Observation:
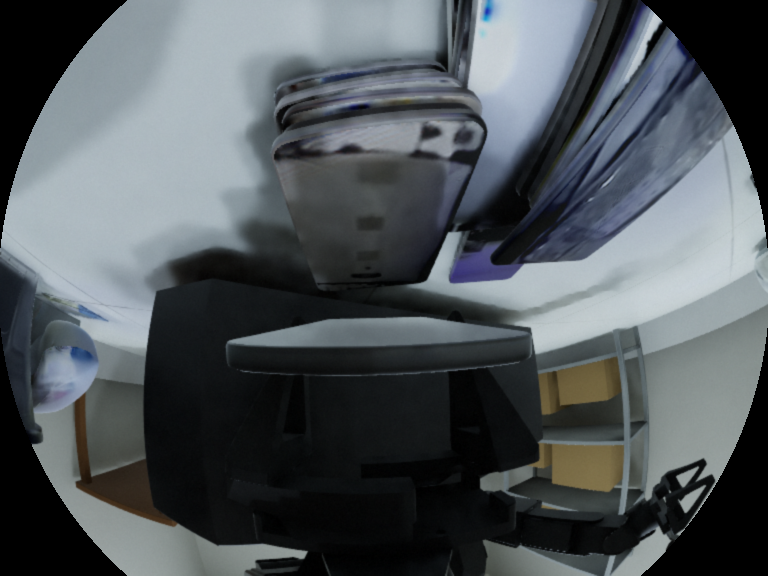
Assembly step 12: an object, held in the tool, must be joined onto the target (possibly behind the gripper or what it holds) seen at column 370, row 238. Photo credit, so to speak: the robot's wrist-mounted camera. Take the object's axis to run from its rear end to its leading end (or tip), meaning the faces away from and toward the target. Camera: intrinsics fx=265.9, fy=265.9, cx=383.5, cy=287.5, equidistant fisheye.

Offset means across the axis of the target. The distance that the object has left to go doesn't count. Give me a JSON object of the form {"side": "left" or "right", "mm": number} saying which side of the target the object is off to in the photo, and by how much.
{"side": "right", "mm": 1}

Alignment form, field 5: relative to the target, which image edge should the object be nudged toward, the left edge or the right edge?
Left edge

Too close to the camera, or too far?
Too far.

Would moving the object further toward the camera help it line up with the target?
Yes

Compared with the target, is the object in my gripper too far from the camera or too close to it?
It's too far from the camera.

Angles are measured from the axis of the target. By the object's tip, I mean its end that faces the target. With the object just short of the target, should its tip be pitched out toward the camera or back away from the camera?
Back away from the camera

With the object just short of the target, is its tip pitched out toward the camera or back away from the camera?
Out toward the camera
